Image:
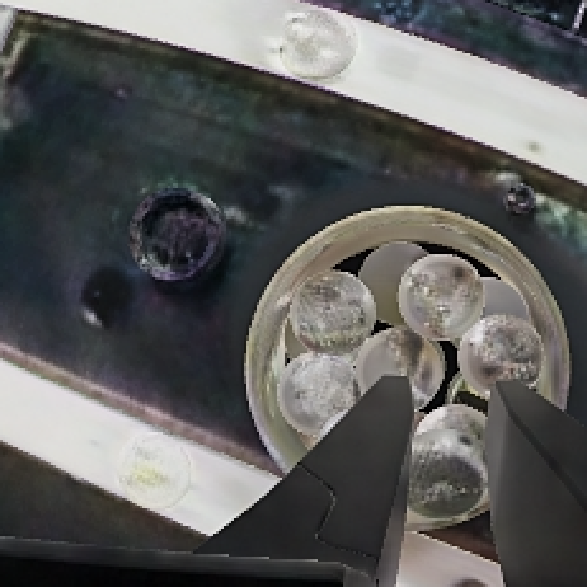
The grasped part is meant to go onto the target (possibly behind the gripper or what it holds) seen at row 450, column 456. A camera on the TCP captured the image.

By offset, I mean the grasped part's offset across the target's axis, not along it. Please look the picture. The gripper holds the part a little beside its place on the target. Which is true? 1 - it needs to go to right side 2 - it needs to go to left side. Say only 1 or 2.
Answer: 1

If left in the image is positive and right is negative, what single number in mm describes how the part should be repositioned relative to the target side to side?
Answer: -2.9 mm

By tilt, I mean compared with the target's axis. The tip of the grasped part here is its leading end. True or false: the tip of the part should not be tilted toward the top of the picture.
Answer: True

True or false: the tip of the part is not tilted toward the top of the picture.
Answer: False
